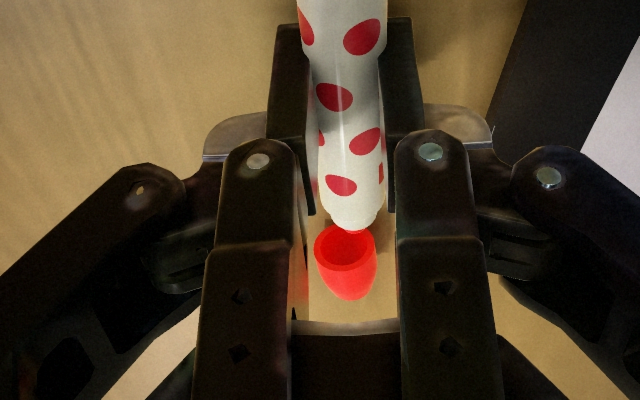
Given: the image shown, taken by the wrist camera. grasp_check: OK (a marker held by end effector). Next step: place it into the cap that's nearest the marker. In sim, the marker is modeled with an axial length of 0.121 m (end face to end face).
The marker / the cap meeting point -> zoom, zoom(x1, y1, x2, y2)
zoom(230, 60, 450, 280)
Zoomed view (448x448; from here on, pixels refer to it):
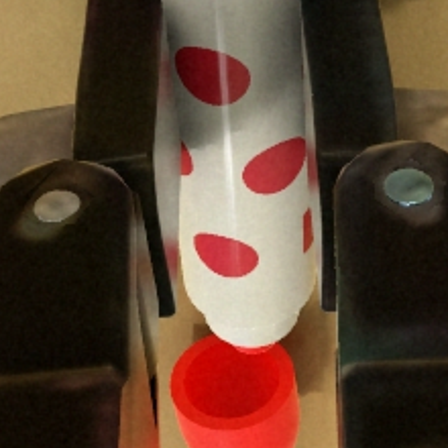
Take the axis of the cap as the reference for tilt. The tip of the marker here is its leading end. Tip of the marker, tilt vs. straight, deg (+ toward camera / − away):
-7°
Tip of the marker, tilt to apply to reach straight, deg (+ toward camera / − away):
7°
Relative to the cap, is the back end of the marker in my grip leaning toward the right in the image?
Yes
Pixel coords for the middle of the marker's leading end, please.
(253, 337)
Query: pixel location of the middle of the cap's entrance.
(231, 379)
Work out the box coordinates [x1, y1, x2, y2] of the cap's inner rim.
[184, 341, 279, 418]
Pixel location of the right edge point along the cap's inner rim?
(279, 369)
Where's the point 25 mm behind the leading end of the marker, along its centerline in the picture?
(247, 228)
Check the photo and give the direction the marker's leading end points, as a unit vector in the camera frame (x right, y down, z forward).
[0.07, 0.56, 0.82]
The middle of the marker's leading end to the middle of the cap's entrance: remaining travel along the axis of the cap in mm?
7 mm
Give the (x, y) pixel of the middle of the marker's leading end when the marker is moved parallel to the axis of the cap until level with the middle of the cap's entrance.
(259, 367)
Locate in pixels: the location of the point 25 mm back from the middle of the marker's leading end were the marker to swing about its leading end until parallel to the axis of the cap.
(229, 211)
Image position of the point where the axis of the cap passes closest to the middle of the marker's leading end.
(225, 349)
